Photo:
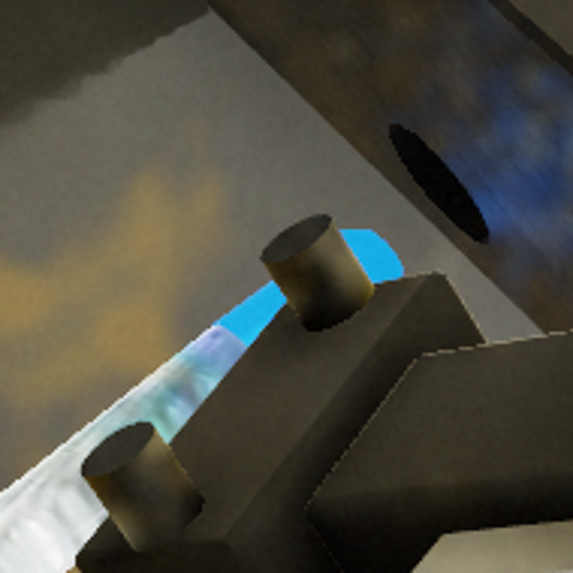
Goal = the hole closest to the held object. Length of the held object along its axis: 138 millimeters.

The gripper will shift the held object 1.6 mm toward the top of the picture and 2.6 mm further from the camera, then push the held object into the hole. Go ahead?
Not yet. That move goes the wrong way. Swing the held object's rear end 8° further from the camera, pivoting on its leading end. Move the held object 1.6 mm toward the top of the picture and 2.6 mm nearer to the camera. Then slide it straight in.
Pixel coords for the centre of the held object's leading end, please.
[382, 252]
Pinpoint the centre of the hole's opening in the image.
[438, 183]
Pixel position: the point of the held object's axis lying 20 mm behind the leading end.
[198, 400]
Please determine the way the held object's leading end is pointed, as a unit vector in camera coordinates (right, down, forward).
[0.78, -0.61, 0.14]
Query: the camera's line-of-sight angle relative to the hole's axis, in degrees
78
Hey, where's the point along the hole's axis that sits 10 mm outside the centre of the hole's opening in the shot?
[342, 259]
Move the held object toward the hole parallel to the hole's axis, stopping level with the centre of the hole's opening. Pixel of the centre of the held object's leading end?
[445, 202]
